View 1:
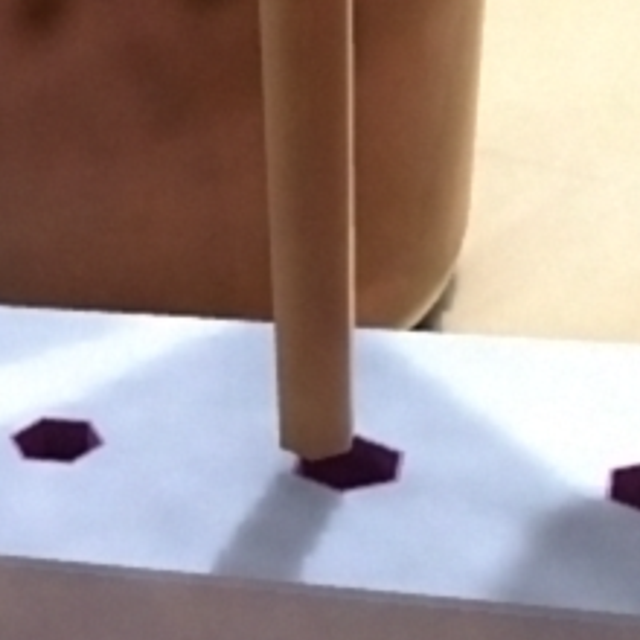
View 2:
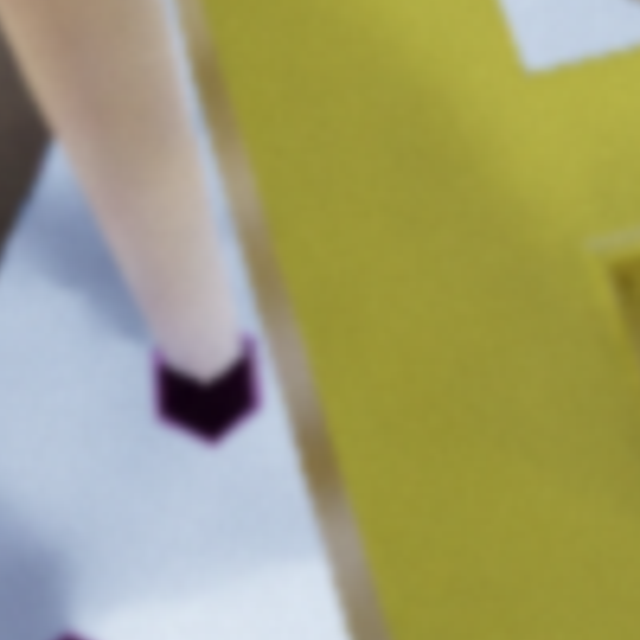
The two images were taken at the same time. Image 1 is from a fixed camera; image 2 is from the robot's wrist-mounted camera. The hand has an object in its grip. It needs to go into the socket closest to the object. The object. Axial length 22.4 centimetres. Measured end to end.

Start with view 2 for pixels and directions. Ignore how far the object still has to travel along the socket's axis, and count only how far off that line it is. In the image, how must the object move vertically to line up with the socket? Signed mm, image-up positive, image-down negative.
-2.1 mm
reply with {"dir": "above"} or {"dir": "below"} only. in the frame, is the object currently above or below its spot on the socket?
{"dir": "above"}
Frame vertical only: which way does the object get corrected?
Toward the bottom
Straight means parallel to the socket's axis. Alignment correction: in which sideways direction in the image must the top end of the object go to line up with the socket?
Right
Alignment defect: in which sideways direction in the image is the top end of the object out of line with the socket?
Left
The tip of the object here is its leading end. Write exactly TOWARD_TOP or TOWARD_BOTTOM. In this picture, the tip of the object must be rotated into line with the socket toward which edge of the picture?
TOWARD_TOP
